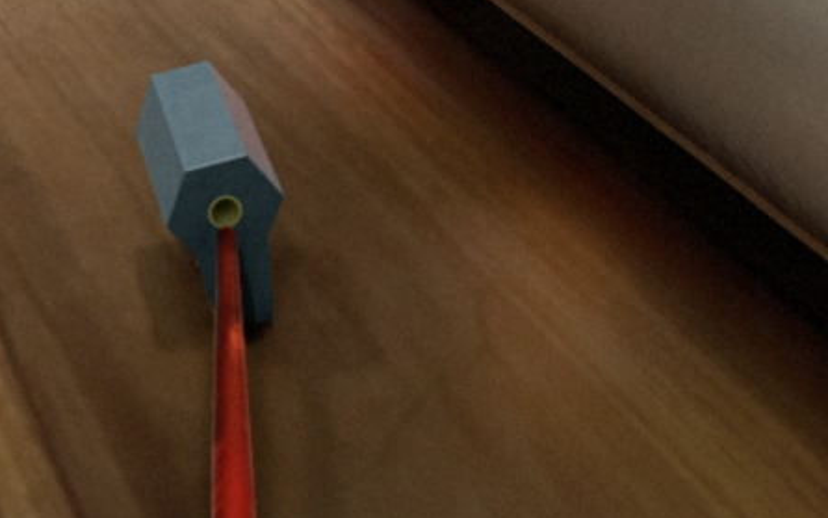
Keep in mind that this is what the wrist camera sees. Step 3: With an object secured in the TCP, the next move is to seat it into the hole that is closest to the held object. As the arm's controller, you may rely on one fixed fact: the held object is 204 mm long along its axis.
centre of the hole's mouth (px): (225, 212)
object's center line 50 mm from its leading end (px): (227, 425)
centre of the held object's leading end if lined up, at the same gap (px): (227, 218)
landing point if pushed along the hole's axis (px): (224, 226)
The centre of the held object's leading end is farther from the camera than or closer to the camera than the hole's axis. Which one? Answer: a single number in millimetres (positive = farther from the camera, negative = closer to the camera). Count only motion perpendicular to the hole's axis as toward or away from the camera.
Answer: 2.4
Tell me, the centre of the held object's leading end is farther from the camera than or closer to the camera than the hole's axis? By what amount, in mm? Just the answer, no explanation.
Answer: farther, 2.4 mm
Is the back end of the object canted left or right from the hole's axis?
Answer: left
